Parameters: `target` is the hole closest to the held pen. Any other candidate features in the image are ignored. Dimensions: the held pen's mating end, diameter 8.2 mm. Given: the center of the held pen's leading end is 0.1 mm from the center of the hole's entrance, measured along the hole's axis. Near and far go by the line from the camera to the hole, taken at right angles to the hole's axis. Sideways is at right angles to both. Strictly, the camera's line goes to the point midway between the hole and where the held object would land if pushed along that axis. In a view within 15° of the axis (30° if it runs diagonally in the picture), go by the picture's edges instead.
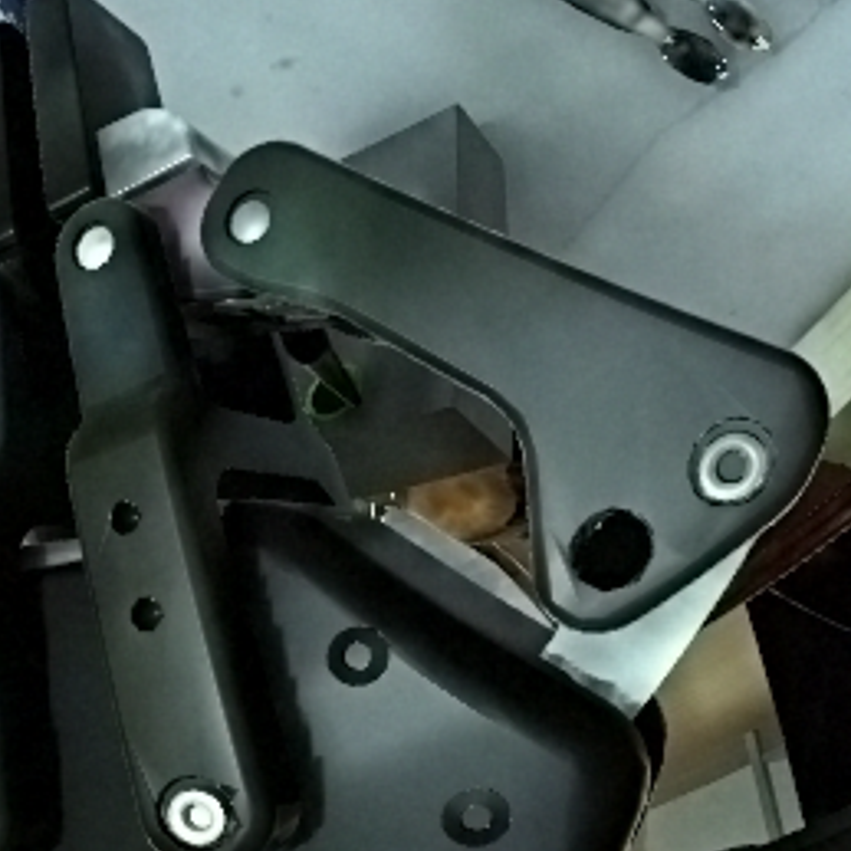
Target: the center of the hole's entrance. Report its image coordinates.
x=334, y=391
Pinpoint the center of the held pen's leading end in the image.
x=359, y=404
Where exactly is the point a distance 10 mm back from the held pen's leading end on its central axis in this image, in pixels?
x=332, y=372
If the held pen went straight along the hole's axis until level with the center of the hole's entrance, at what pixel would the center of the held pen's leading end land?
x=359, y=404
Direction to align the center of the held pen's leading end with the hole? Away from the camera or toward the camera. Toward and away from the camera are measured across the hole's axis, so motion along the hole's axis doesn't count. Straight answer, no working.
away
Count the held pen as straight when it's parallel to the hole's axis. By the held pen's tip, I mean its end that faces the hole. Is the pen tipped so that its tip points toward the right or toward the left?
Its tip points toward the left.
